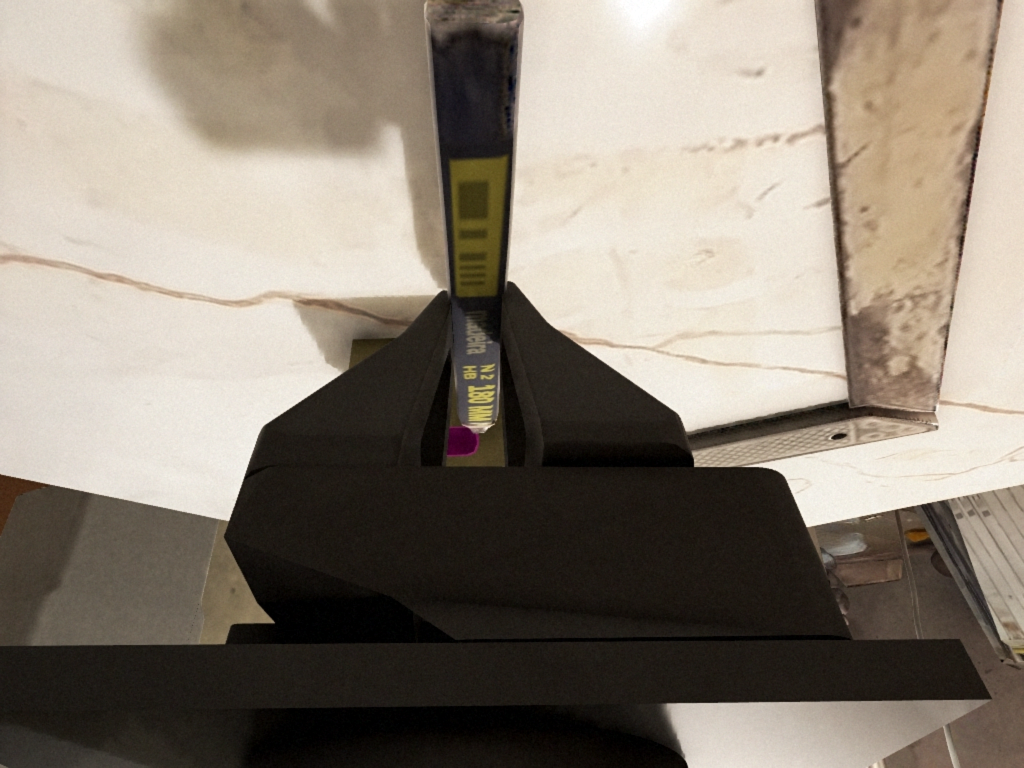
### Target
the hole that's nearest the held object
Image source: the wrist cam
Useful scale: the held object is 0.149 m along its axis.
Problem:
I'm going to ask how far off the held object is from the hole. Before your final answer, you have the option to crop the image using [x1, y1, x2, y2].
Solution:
[410, 330, 560, 480]
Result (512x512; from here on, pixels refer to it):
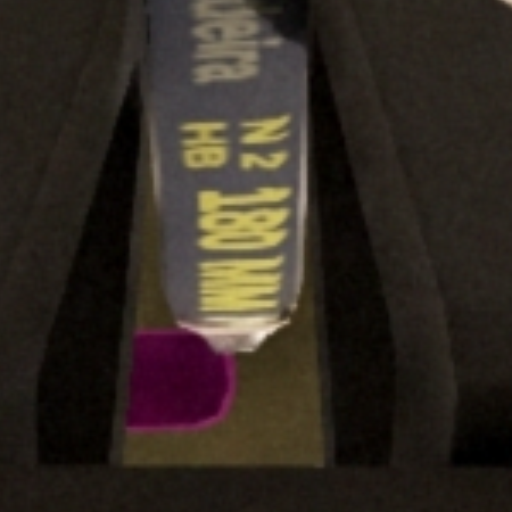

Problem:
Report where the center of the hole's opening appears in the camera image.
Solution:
(152, 379)

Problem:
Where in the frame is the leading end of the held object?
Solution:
(234, 346)

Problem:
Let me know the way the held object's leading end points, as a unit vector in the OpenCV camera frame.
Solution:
[-0.05, 0.45, 0.89]

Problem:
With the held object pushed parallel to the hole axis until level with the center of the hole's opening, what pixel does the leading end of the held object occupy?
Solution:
(241, 378)

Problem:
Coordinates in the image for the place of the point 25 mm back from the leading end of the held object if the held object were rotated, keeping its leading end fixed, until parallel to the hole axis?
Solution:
(211, 234)

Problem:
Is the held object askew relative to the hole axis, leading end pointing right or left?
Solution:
left

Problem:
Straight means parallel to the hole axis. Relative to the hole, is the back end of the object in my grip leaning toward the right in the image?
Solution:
Yes

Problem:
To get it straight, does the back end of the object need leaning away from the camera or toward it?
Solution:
Away from the camera

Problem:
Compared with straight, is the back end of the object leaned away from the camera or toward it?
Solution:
Toward the camera

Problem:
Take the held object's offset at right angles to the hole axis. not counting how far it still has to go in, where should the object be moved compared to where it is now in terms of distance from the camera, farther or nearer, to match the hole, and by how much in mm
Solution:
farther, 2.5 mm

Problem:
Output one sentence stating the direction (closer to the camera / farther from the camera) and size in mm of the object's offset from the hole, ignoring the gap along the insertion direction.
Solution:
The object is 2.5 mm closer to the camera.
